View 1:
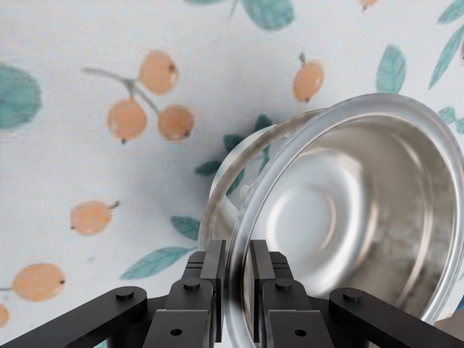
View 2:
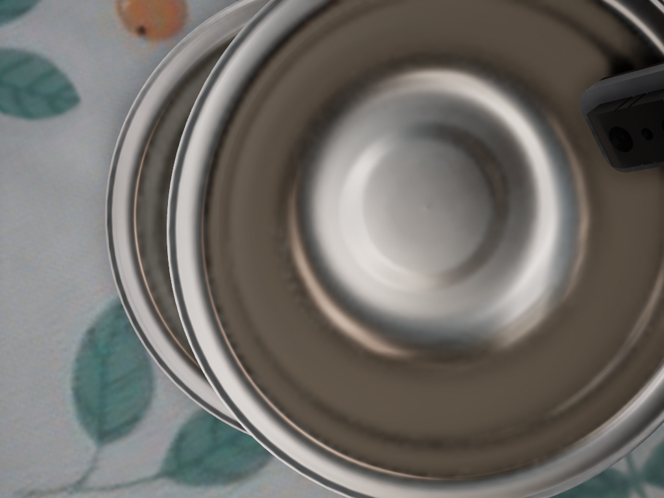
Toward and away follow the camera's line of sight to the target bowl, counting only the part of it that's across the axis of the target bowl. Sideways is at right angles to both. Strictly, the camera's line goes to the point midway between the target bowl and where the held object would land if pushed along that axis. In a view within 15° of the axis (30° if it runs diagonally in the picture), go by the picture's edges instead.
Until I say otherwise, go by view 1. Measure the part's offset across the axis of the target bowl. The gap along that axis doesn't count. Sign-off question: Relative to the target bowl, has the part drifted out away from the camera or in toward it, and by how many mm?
In toward the camera, 20 mm
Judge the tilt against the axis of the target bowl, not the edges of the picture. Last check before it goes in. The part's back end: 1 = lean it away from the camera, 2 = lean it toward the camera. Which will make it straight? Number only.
1
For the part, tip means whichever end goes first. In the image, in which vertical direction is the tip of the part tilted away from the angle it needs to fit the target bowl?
Down
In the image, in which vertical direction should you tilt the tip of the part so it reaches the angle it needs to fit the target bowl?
Up
